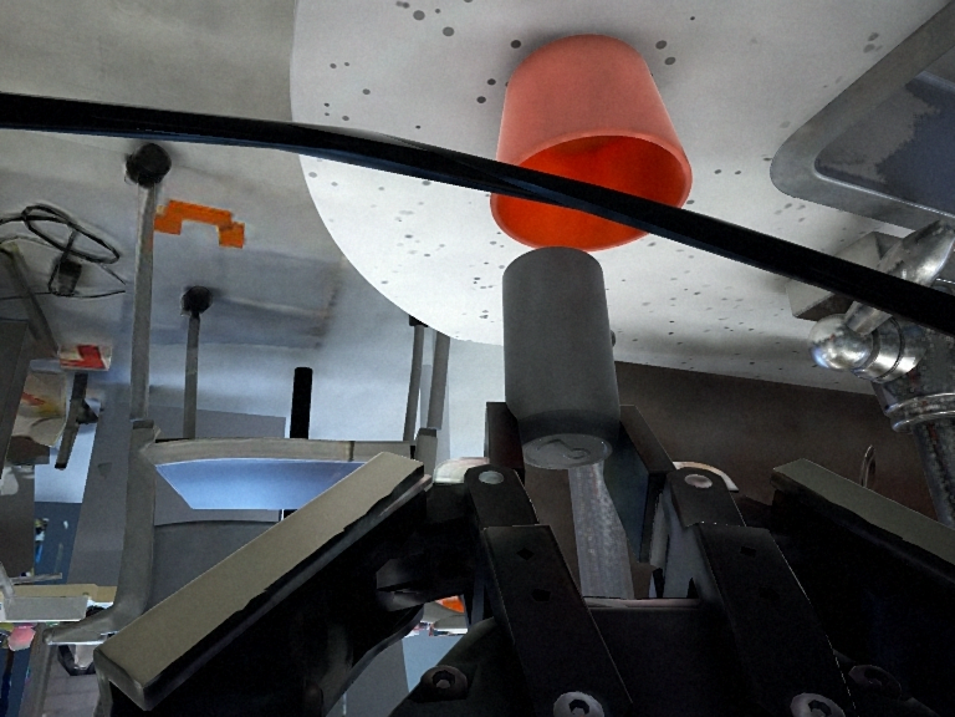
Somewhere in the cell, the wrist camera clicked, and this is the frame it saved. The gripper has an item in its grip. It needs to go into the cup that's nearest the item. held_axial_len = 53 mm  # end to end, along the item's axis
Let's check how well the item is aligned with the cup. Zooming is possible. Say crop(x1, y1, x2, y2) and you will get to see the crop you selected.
crop(190, 0, 760, 570)
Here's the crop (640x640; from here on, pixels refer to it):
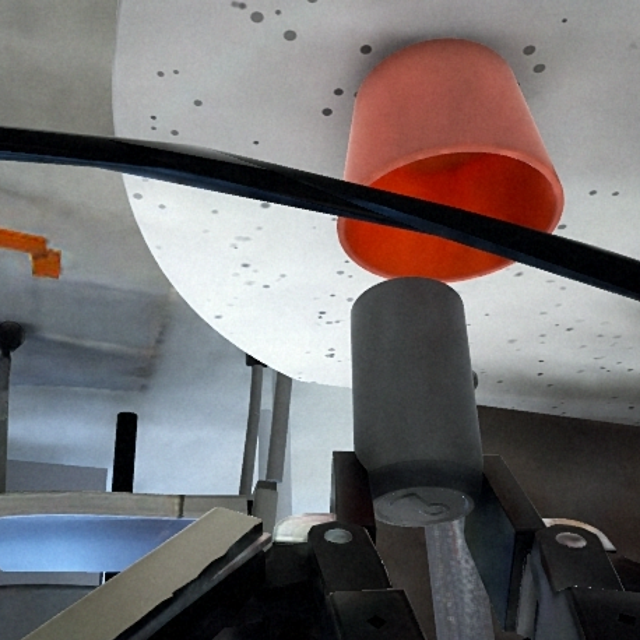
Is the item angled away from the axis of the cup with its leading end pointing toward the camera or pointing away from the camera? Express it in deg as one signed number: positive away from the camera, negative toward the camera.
+8
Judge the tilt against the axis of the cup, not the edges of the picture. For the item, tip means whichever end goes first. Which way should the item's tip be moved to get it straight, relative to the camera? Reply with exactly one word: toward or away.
toward
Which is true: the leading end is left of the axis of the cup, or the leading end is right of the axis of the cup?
Left
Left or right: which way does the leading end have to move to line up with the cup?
Right
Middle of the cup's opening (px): [448, 225]
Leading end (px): [406, 307]
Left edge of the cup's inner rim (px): [345, 239]
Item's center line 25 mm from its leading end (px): [412, 393]
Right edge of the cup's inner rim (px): [556, 210]
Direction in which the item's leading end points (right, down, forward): [0.00, -0.86, 0.51]
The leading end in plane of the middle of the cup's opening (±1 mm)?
No
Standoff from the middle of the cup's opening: 22.4 mm
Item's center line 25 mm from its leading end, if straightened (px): [414, 400]
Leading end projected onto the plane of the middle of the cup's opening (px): [399, 232]
